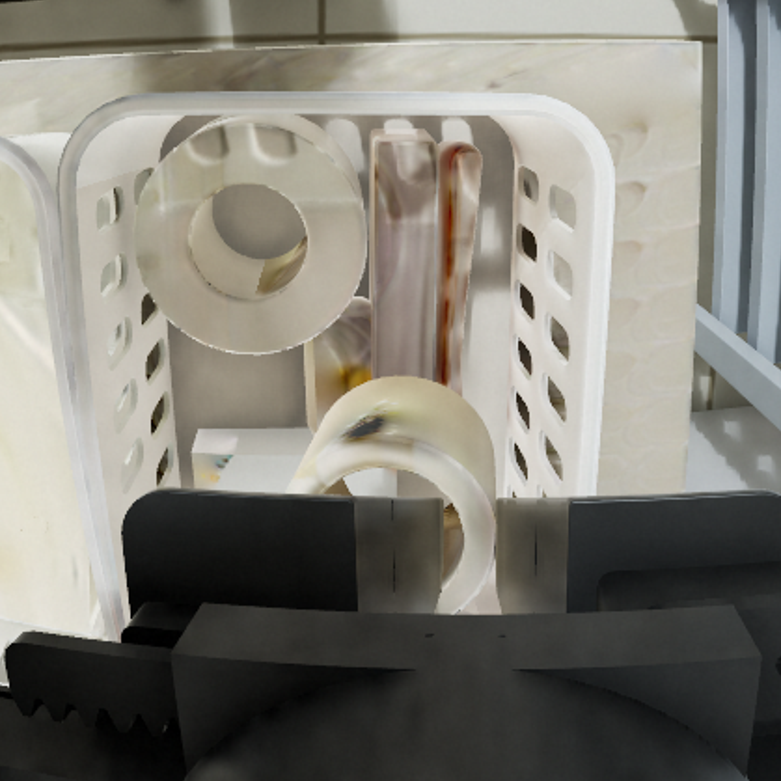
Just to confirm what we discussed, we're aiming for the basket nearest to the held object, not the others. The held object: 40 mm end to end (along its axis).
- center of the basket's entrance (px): [340, 449]
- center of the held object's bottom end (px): [403, 462]
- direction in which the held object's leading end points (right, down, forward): [0.03, -0.07, 1.00]
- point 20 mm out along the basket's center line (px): [341, 489]
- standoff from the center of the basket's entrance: 10.8 mm
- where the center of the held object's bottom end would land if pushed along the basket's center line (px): [400, 441]
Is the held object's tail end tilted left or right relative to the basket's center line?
left
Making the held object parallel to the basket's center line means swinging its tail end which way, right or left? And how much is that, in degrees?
right, 8°
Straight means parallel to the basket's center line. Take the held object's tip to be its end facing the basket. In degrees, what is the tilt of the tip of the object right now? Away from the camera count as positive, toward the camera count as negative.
+6°
